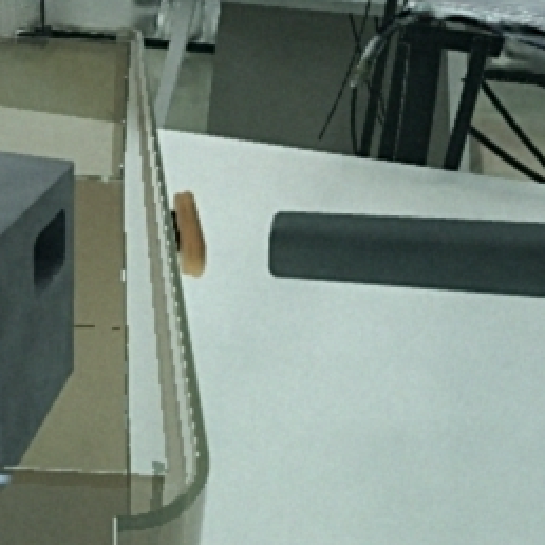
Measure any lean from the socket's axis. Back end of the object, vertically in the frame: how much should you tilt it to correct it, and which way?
6°, down

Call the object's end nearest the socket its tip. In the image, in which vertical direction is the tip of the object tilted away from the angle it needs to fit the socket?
Down

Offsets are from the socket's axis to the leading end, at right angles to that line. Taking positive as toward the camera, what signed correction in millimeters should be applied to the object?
-4.3 mm

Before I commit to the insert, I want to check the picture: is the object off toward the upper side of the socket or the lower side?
It's off toward the upper side in the picture.

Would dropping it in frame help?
Yes

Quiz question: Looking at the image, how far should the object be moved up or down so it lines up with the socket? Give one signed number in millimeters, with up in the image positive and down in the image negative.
-8.5 mm
